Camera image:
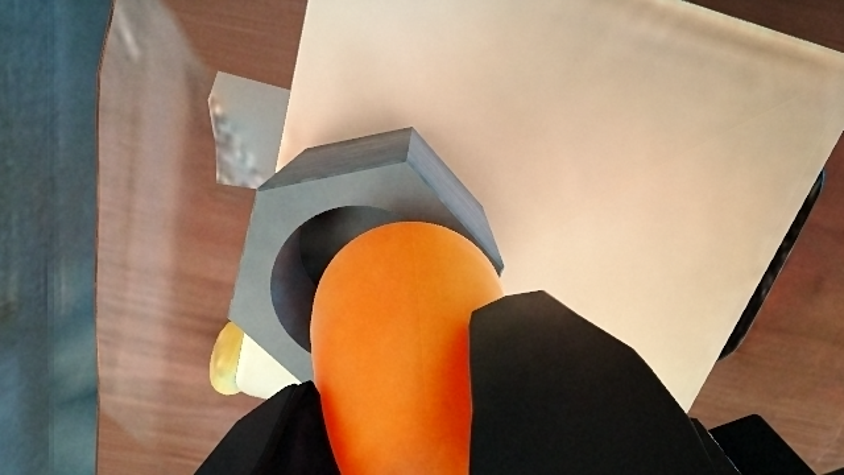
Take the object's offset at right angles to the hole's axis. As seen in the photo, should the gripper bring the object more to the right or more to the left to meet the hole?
It should bring it more to the left.
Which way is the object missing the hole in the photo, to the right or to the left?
It's missing it to the right.
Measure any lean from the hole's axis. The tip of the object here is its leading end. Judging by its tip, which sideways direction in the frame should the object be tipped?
Right
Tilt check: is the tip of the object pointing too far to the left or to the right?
left
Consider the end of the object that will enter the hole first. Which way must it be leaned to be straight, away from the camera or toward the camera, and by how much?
Away from the camera, 4°
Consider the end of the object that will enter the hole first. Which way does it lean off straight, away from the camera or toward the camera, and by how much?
Toward the camera, 4°
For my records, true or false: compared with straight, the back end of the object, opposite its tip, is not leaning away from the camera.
False
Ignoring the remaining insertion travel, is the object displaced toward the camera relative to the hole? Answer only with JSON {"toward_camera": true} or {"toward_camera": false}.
{"toward_camera": true}
